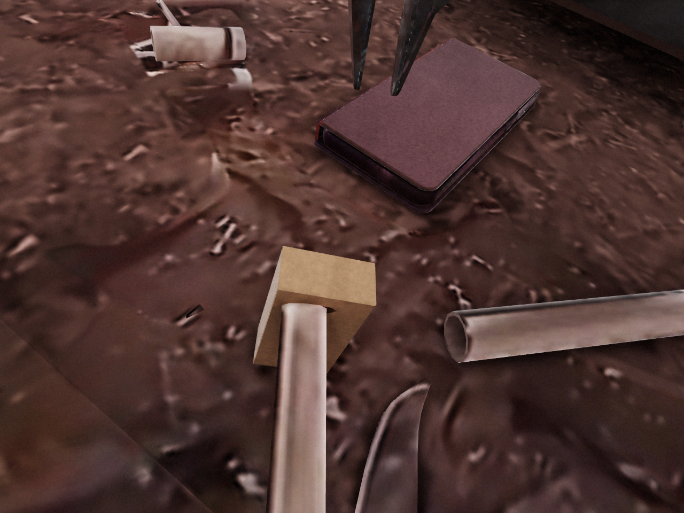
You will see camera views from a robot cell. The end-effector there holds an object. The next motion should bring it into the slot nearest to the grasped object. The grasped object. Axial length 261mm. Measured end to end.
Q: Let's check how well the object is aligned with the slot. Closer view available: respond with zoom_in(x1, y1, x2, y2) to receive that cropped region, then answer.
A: zoom_in(210, 260, 400, 450)
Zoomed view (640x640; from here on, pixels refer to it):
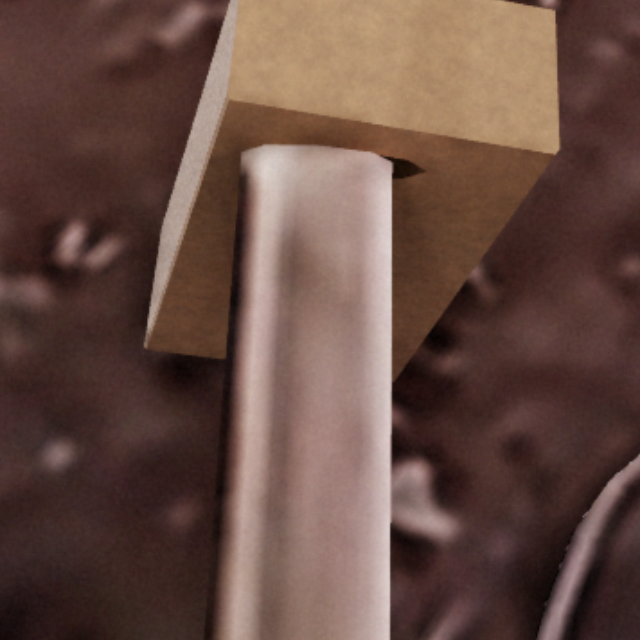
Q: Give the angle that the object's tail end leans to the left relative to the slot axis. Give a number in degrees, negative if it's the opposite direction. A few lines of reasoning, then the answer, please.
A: Leading end at [317, 157]
30 mm back along its center line: [304, 480]
If it were straight, that would be at [290, 482]
The difference has a component of 13.1 px to the right
At about 12.47 px/mm, that's 13.1 / 12.47 = 1.1 mm
Its tail end leans asin(1.1 / 30) = 2° that way, so its leading end points to the left
Final answer: -2
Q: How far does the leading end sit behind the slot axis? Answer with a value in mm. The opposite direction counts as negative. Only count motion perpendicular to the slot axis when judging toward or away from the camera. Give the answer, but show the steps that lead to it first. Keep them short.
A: Leading end at [317, 157], slot at [348, 164]
Gap along the axis ≈ 0.6 mm
Pushed straight in, it lands at [317, 151]
Its miss has a component of 11.4 px toward the viewer
Scale that way ≈ 5.35 px/mm
Offset = 11.4 / 5.35 = 2.1 mm
Final answer: -2.1
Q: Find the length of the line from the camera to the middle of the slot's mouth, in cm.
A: 13.9 cm
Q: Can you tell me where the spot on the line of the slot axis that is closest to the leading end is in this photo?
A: [348, 170]
